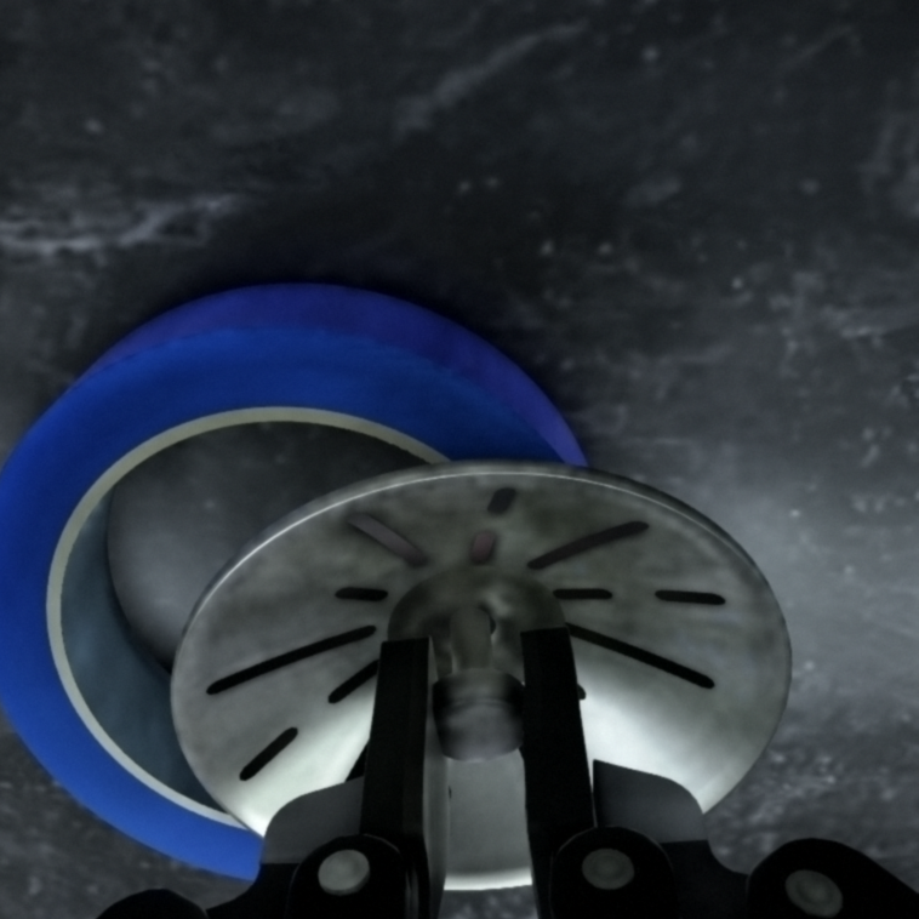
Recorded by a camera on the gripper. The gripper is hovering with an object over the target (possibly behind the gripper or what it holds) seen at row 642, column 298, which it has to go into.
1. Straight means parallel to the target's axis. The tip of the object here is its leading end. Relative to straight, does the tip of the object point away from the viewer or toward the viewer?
toward
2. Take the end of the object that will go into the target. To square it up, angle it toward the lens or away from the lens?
Away from the lens
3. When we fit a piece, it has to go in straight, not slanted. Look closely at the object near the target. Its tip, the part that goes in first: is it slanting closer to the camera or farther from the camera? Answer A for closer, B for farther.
A
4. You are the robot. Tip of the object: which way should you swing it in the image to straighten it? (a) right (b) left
a
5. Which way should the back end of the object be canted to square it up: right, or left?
It should be canted left.
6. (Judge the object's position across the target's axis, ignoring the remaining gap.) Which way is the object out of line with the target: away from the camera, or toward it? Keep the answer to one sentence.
It is out of line toward the camera.
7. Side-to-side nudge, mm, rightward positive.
-27.3 mm
